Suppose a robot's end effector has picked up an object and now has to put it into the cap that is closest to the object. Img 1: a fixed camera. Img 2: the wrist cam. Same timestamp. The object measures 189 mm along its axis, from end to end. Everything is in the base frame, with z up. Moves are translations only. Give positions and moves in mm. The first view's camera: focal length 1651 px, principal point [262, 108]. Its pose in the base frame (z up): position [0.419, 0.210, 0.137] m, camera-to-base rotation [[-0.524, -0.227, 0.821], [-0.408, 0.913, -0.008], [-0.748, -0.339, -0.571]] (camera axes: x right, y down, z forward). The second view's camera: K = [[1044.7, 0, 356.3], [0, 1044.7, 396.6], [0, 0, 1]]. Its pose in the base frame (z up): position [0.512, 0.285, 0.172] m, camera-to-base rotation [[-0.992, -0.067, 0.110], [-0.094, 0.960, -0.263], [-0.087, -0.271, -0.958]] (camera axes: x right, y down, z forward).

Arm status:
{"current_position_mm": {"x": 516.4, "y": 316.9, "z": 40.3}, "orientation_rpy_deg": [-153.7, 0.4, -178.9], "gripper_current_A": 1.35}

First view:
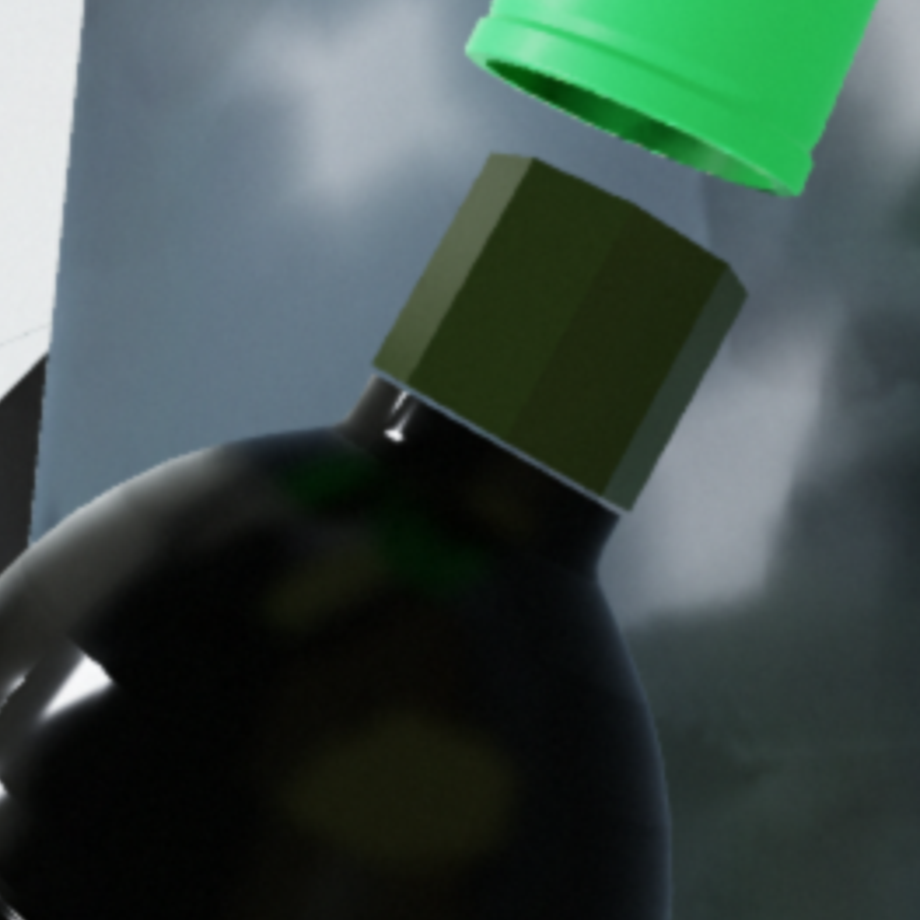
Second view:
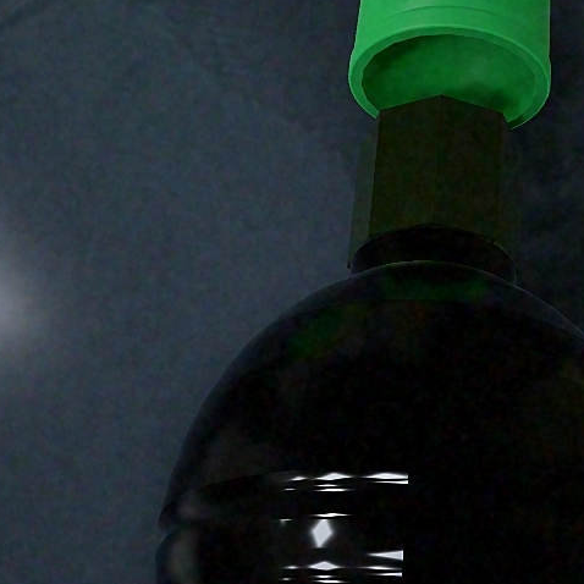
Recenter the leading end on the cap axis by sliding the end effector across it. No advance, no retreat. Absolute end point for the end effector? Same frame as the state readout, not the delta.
{"x": 515.9, "y": 316.8, "z": 45.0}
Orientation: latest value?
[-153.7, 0.4, -178.9]
